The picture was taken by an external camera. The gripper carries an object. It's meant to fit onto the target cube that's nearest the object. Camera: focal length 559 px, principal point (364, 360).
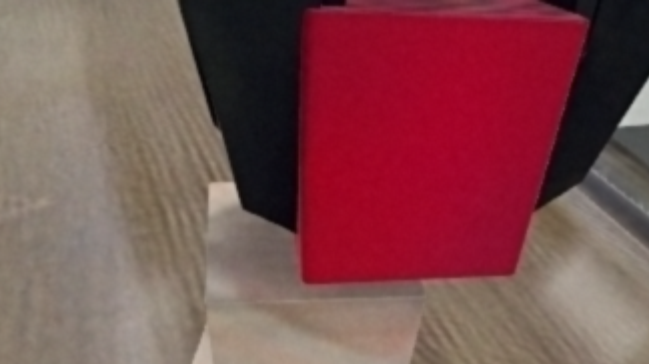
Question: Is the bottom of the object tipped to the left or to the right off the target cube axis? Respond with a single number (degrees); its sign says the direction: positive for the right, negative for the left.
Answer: 3
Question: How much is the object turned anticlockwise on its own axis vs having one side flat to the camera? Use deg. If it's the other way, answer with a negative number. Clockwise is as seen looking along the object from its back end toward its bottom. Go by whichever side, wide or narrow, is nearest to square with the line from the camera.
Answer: 15
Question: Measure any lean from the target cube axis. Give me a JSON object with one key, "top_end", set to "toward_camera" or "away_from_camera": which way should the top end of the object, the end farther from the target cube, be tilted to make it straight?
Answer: {"top_end": "toward_camera"}
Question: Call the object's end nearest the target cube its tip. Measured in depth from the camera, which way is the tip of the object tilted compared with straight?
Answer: Toward the camera
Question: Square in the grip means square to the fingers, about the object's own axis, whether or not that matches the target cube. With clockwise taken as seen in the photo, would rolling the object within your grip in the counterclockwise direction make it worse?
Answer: No
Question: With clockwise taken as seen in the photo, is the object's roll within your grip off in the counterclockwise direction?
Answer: No
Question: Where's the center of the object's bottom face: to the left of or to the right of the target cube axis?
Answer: right
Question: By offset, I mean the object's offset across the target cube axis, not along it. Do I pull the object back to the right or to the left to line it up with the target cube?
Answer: left
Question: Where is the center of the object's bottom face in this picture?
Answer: (389, 226)
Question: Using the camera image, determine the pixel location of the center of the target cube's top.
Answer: (309, 232)
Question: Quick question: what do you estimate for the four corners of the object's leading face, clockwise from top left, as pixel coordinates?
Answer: (284, 186), (453, 183), (518, 275), (302, 286)
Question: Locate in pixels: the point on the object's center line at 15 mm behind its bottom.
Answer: (401, 121)
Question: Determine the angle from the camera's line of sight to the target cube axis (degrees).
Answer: 55°
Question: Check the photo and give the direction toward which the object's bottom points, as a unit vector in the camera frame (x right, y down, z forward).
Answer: [-0.07, 0.75, 0.66]
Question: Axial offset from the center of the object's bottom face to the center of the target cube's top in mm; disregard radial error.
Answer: 2.9 mm
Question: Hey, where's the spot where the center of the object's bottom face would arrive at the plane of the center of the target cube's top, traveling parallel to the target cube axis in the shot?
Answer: (387, 242)
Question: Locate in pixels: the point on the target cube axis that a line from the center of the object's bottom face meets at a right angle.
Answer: (310, 216)
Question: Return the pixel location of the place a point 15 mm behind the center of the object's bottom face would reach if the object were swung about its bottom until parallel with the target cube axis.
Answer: (407, 127)
